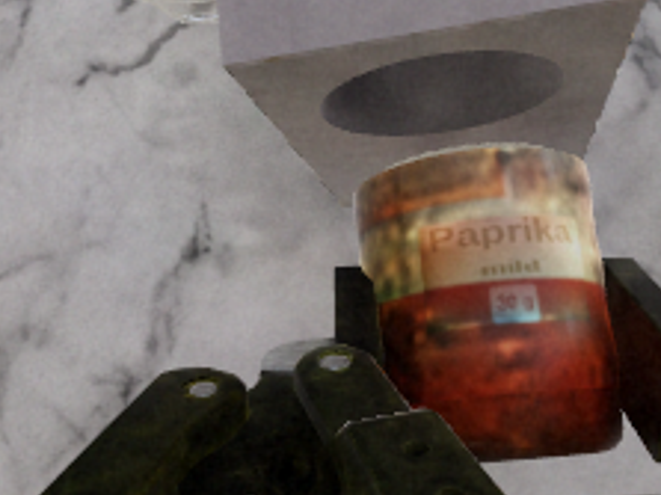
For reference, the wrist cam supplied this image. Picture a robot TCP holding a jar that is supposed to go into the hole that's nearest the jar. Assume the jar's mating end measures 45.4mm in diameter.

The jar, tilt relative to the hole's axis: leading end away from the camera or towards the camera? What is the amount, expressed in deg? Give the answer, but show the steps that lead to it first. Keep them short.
If it were straight, the jar would be seen about 77° from end-on
It's seen about 72° from end-on
Its rear end leans 77 - 72 = 5° towards the camera, so its leading end points away from the camera
So: away, 5°
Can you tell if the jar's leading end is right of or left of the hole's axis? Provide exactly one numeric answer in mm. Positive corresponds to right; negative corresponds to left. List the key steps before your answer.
Leading end at (466, 173), hole at (440, 98)
Gap along the axis ≈ 13.4 mm
Pushed straight in, it lands at (457, 108)
Its miss has a component of 15.6 px right
Scale that way ≈ 5.19 px/mm
Offset = 15.6 / 5.19 = 3.0 mm
So: 3.0
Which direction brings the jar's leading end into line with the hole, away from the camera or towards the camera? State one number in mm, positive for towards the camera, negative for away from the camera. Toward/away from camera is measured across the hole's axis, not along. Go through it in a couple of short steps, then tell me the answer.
Leading end at (466, 173), hole at (440, 98)
Gap along the axis ≈ 13.4 mm
Pushed straight in, it lands at (457, 108)
Its miss has a component of 11.8 px away from the camera
Scale that way ≈ 1.6 px/mm
Offset = 11.8 / 1.6 = 7.4 mm
So: 7.4
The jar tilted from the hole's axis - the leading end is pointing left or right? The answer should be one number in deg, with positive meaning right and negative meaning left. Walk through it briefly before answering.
Leading end at (466, 173)
50 mm back along its center line: (500, 434)
If it were straight, that would be at (501, 433)
The difference has a component of 1.0 px left
At about 5.55 px/mm, that's 1.0 / 5.55 = 0.2 mm
Its rear end leans asin(0.2 / 50) = 0° that way
So: 0
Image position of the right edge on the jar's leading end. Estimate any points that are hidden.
(568, 159)
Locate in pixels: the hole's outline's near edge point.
(433, 54)
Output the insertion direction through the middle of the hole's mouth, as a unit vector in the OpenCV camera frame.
[-0.10, -0.98, 0.19]
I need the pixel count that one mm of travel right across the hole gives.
5.3
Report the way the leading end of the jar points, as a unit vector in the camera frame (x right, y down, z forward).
[-0.08, -0.96, 0.26]
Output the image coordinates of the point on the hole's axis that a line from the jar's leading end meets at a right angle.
(449, 166)
